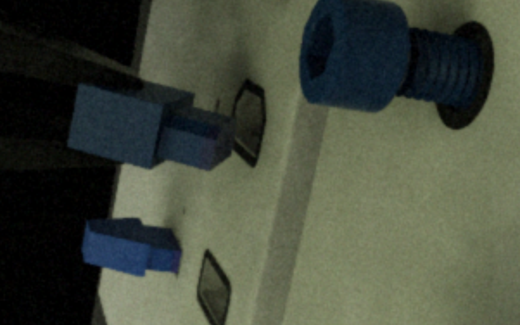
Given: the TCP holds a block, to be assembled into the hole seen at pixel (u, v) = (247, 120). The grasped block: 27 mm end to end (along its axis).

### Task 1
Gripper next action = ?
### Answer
Swing the block's rear end 6 degrees toward the bottom of the picture and 27 degrees toward the viewer, pivoting on its leading end. Shift the block 5 mm toward the top of the picture and 12 mm away from the viewer. Then guide it straight in.
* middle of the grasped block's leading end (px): (225, 143)
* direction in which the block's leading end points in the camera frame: [0.96, 0.25, -0.14]
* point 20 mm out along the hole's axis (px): (151, 105)
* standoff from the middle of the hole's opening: 7 mm
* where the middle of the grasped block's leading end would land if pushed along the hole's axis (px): (261, 148)
